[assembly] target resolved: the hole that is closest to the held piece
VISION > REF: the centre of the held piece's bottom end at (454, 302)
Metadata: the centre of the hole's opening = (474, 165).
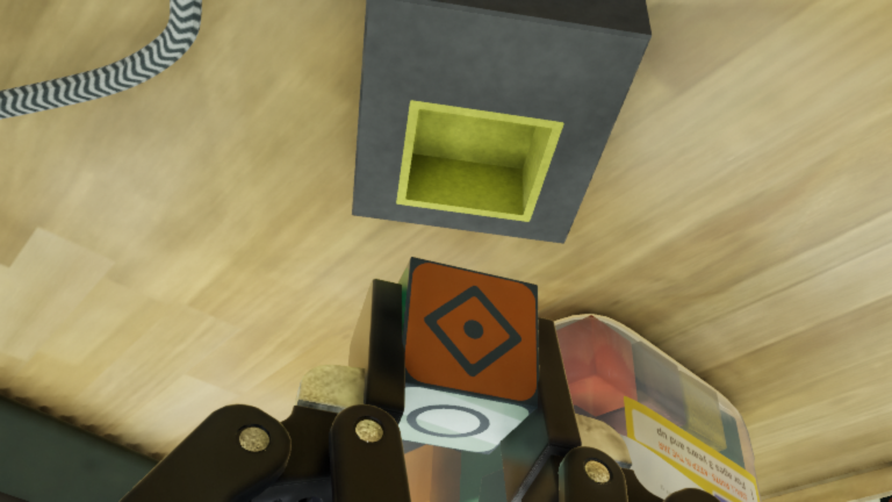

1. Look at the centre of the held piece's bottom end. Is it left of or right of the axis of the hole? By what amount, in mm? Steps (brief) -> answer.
Leading end at (454, 302), hole at (474, 165)
Gap along the axis ≈ 36.1 mm
Pushed straight in, it lands at (461, 188)
Its miss has a component of 11.9 px left
Scale that way ≈ 3.9 px/mm
Offset = 11.9 / 3.9 = 3.1 mm
Answer: 3.1 mm left

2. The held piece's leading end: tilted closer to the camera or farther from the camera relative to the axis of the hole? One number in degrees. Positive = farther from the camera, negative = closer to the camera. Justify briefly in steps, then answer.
Leading end at (454, 302)
20 mm back along its center line: (450, 381)
If it were straight, that would be at (450, 379)
The difference has a component of 2.8 px farther from the camera
At about 2.27 px/mm, that's 2.8 / 2.27 = 1.2 mm
Its rear end leans asin(1.2 / 20) = 3° that way, so its leading end points closer to the camera
Answer: -3

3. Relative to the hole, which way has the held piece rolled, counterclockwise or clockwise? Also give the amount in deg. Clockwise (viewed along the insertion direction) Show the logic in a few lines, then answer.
Across its leading end, its midline runs from (393, 289) to (513, 315)
Matched to the hole, that would run from (392, 295) to (516, 309)
So it's rolled about 10° clockwise
Answer: 10° clockwise

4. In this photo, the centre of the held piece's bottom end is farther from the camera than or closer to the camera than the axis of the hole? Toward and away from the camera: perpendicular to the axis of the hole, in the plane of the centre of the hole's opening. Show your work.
Leading end at (454, 302), hole at (474, 165)
Gap along the axis ≈ 36.1 mm
Pushed straight in, it lands at (461, 188)
Its miss has a component of 23.1 px farther from the camera
Scale that way ≈ 2.72 px/mm
Offset = 23.1 / 2.72 = 8.5 mm
Answer: farther
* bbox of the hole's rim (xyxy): [405, 108, 552, 215]
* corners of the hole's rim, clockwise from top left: (418, 108), (552, 128), (523, 215), (405, 199)
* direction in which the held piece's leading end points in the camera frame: [0.05, -0.82, 0.57]
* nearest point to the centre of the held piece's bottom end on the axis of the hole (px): (469, 281)
